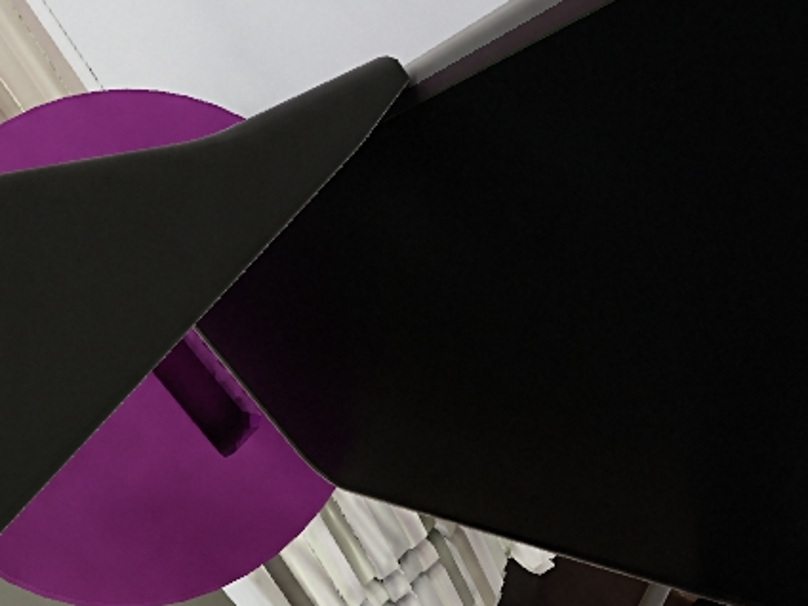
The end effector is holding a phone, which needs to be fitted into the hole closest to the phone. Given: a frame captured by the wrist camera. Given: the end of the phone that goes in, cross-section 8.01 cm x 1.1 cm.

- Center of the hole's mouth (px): (154, 329)
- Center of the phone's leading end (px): (239, 355)
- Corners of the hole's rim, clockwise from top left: (37, 232), (83, 198), (265, 420), (226, 461)
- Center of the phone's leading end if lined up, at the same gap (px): (184, 323)
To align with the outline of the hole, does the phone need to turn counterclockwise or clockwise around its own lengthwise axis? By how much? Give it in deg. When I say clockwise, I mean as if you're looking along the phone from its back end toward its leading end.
1.3 degrees clockwise
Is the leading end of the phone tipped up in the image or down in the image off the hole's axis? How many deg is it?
0.3 degrees down
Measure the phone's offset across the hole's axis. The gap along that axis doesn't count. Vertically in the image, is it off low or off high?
Low
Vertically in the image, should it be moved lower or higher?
Higher
